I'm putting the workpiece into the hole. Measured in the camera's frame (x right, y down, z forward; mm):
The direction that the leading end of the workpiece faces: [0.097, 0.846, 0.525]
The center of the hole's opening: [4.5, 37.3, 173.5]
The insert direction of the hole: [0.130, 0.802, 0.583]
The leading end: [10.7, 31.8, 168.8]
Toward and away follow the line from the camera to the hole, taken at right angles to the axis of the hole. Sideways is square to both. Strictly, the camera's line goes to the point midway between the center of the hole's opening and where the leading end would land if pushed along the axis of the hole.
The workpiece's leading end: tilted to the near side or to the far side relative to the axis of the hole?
Near side
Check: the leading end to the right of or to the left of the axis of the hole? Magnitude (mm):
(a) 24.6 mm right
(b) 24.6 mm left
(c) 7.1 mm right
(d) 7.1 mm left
c
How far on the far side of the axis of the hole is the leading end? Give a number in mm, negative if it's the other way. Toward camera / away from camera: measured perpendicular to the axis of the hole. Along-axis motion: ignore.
-1.1
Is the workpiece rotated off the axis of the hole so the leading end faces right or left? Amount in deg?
Left, 2 degrees
